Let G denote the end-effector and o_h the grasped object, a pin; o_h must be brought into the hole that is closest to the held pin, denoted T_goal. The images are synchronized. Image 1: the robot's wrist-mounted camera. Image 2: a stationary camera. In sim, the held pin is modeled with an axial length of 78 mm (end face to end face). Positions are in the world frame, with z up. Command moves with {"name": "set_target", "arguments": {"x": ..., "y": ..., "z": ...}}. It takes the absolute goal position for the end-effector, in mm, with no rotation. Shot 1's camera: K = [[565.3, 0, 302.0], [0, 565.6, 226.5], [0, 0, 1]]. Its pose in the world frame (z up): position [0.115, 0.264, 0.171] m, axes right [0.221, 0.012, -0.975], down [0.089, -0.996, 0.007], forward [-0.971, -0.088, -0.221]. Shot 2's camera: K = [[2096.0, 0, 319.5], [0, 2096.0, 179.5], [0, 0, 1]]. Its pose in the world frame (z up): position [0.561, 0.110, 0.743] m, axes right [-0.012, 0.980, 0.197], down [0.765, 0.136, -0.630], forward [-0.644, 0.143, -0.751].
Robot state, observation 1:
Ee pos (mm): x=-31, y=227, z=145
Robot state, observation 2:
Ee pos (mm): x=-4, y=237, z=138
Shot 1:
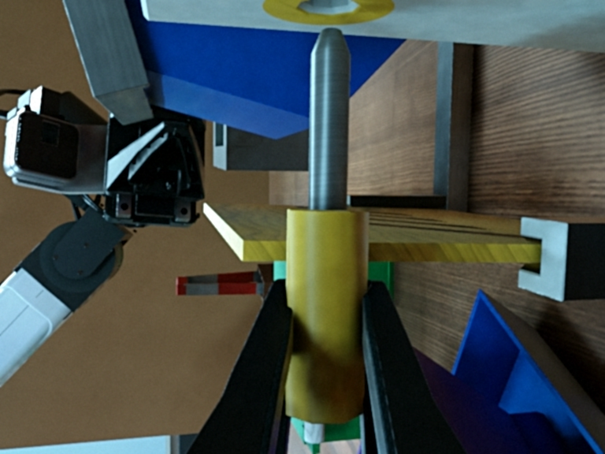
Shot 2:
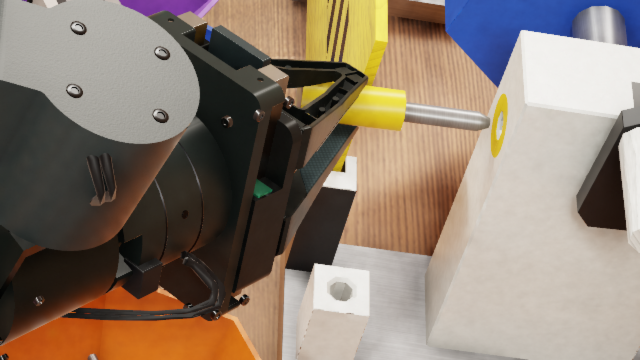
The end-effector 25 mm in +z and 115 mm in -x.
{"name": "set_target", "arguments": {"x": -119, "y": 237, "z": 163}}
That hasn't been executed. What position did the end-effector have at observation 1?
x=-31, y=227, z=145
